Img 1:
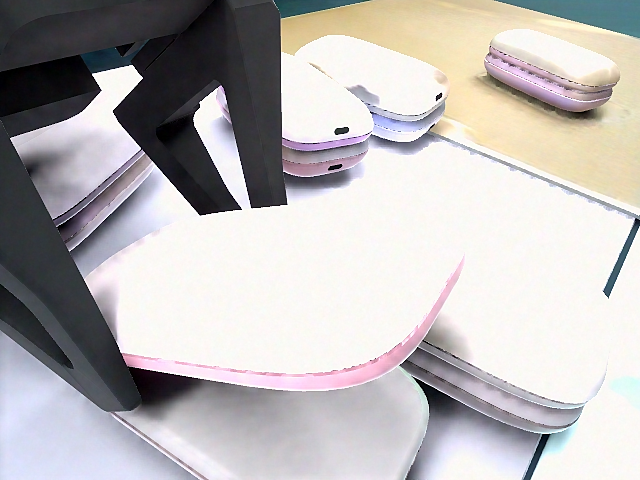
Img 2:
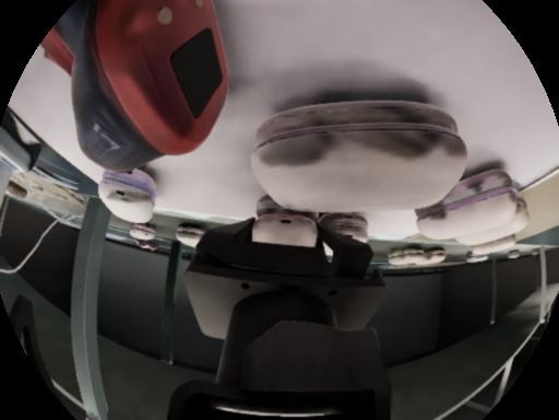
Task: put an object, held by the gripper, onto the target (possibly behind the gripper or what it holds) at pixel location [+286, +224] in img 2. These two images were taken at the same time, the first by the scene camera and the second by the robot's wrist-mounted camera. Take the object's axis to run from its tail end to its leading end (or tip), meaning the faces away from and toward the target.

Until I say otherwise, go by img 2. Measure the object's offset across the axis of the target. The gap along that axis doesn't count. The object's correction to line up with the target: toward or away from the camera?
Toward
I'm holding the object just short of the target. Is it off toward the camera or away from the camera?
It's off away from the camera.
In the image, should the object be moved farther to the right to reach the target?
Yes
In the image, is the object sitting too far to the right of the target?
No
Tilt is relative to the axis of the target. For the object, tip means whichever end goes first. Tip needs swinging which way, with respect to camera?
Toward the camera.
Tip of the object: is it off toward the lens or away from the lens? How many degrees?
Away from the lens, 29°
